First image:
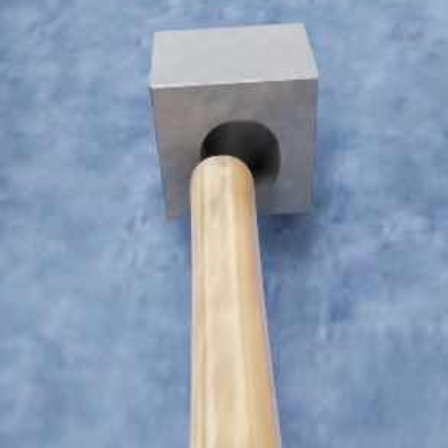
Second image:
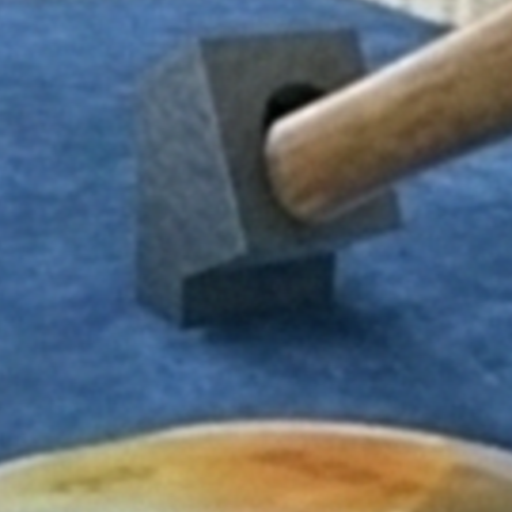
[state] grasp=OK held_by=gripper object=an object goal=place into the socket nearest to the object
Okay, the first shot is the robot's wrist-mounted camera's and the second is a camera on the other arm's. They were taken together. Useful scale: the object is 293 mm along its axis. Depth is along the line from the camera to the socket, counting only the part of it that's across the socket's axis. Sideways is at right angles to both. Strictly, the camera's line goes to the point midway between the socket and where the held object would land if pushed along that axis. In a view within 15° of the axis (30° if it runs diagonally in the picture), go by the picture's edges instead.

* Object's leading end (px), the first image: (222, 185)
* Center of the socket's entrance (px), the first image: (240, 161)
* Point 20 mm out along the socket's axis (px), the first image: (244, 204)
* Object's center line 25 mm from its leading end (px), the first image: (225, 241)
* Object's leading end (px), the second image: (301, 171)
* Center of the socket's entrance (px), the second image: (309, 143)
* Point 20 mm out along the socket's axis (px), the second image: (353, 122)
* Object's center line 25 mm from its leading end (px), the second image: (357, 144)
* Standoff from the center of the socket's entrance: 2.9 mm
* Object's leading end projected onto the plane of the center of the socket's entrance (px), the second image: (295, 174)
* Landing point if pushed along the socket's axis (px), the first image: (221, 179)
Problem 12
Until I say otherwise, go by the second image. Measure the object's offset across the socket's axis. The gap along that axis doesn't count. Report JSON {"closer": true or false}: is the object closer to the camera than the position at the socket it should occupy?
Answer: {"closer": true}
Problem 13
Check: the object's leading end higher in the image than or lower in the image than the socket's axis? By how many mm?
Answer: 5.4 mm lower
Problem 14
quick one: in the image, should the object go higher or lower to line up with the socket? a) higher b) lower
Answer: a
